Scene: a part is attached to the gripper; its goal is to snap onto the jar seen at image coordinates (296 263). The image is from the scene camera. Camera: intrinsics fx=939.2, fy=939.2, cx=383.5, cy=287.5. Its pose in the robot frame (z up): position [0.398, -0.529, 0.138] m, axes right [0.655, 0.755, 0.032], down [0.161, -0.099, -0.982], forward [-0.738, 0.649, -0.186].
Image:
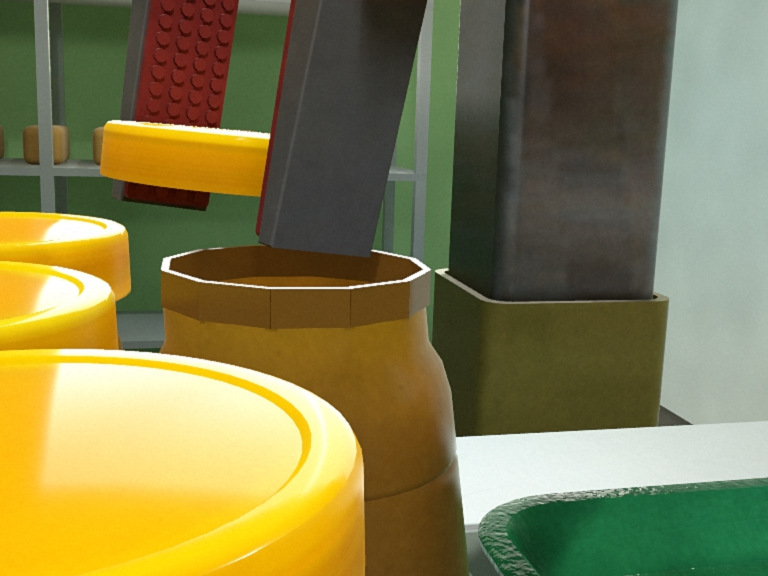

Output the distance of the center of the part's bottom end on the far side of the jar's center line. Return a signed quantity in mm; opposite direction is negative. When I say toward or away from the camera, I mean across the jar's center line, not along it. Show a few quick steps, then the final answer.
Leading end at (241, 184), jar at (296, 263)
Gap along the axis ≈ 13.2 mm
Pushed straight on, it lands at (241, 244)
Its miss has a component of 18.7 px further from the camera
Scale that way ≈ 0.74 px/mm
Offset = 18.7 / 0.74 = 25.3 mm
Answer: 25.3
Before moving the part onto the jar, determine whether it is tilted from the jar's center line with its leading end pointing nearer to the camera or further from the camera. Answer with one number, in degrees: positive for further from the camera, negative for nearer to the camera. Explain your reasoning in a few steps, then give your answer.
If it were straight, the part would be seen about 85° from end-on
It's seen about 86° from end-on
Its top leans 86 - 85 = 1° further from the camera, so its leading end points nearer to the camera
Answer: -1
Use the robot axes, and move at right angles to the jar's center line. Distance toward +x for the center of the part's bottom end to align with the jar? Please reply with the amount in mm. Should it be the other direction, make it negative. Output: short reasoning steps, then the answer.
Move to the right ≈ 11.3 mm, along [0.56, 0.83, 0.00]
Move further from the camera ≈ -25.4 mm, along [-0.83, 0.56, 0.00]
x: 11.3 × 0.56 + -25.4 × -0.83 = 27.4 mm
Answer: 27.4
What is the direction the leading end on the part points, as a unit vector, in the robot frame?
[-0.03, -0.06, -1.00]
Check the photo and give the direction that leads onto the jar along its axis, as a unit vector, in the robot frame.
[0.00, 0.00, -1.00]
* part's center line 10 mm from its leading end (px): (244, 137)
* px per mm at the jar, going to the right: 5.1
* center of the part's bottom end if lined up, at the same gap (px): (297, 196)
